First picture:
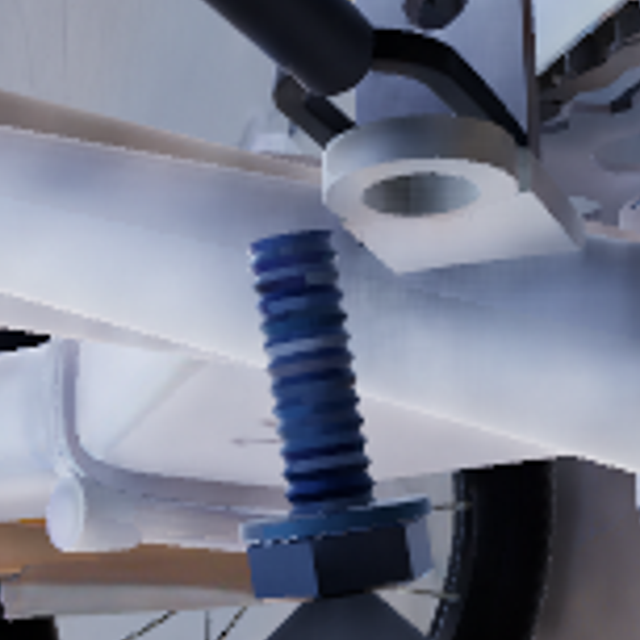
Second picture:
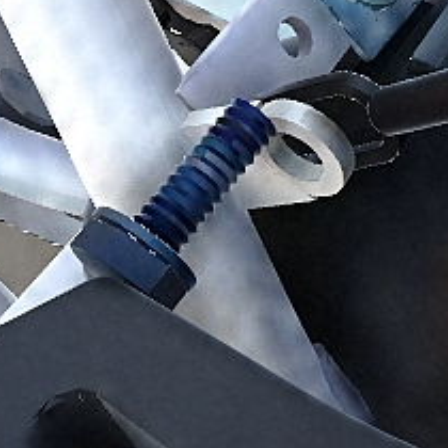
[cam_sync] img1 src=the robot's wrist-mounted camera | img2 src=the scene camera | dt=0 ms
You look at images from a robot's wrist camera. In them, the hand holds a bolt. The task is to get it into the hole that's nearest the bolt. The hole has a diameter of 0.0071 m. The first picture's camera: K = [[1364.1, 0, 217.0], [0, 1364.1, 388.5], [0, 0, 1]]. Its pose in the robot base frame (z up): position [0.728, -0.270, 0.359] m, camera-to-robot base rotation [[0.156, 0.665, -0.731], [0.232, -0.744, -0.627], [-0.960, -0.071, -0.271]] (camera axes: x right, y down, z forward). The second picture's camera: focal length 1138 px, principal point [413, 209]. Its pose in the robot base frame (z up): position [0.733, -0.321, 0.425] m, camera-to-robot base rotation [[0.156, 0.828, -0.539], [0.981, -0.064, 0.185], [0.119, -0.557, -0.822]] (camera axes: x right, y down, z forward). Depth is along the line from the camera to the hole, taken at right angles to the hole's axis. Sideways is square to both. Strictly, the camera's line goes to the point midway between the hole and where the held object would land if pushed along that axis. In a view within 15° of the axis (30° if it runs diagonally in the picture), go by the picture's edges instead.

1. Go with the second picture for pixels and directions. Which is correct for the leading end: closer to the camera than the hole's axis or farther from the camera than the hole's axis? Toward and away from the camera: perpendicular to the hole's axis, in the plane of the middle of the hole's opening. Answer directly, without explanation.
Closer
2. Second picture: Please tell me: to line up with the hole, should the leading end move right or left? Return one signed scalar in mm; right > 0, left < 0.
5.9
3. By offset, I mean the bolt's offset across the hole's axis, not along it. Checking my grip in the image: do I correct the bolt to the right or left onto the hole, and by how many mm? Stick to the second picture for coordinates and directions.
Right, 5.9 mm
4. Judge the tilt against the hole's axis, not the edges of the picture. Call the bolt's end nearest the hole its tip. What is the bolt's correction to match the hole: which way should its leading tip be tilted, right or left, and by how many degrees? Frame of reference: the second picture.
Left, 1.8 degrees
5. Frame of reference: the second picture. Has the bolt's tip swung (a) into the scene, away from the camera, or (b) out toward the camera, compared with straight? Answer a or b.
b
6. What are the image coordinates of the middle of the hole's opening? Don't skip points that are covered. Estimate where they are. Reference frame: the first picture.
[420, 195]
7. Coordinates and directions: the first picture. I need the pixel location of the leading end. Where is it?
[290, 240]
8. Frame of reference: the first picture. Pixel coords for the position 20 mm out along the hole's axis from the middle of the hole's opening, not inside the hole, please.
[424, 515]
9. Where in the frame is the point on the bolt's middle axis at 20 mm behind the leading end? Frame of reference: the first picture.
[341, 557]
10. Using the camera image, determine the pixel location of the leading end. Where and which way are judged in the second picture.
[254, 117]
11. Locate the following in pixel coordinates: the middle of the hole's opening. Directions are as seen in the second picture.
[294, 157]
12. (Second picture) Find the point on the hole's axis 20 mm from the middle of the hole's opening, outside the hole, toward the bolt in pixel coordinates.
[193, 295]
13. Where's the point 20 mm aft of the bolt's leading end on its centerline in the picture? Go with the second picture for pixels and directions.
[128, 268]
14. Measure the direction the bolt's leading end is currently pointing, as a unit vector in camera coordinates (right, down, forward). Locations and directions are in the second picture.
[0.55, -0.76, 0.35]
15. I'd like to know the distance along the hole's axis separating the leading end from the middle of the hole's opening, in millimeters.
2.6 mm
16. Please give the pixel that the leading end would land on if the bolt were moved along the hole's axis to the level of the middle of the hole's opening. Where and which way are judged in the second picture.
[267, 100]
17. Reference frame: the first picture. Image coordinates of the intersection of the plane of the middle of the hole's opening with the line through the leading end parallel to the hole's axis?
[290, 201]
